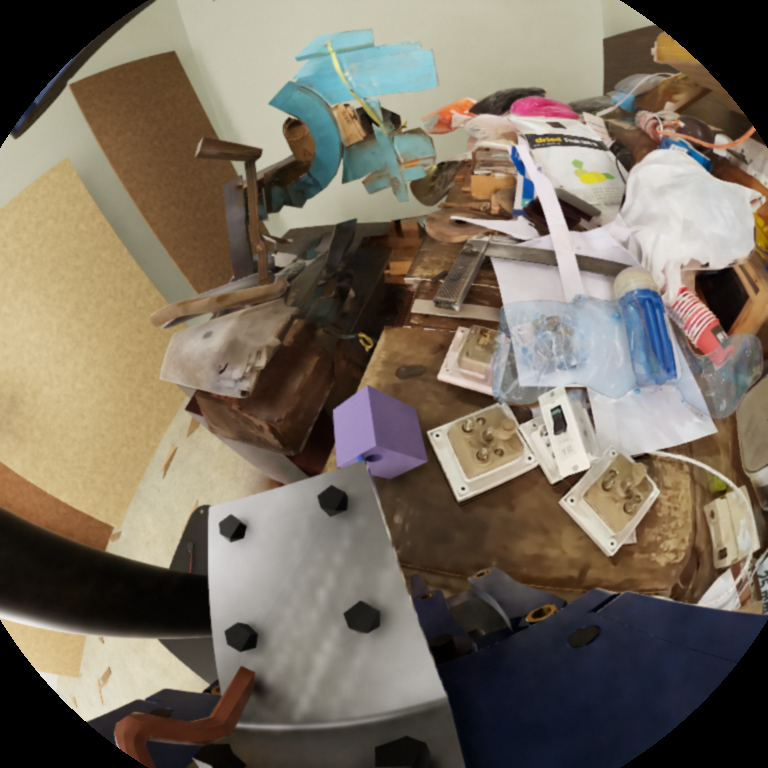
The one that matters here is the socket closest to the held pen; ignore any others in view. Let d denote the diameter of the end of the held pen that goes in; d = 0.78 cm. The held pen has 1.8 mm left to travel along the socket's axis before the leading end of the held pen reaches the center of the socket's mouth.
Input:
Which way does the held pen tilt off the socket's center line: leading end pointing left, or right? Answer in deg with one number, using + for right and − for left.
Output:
-7

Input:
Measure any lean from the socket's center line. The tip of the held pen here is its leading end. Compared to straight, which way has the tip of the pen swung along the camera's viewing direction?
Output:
Away from the camera

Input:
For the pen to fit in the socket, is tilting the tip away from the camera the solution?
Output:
No

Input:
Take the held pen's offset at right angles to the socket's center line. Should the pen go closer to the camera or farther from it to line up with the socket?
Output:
Farther

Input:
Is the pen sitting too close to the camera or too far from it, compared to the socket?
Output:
Too close

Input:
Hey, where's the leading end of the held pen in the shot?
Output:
(360, 456)

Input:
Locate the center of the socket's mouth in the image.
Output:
(374, 458)

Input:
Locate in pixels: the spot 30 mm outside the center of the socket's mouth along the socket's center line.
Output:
(380, 499)

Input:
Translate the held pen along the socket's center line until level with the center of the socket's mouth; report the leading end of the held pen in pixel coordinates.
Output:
(359, 454)
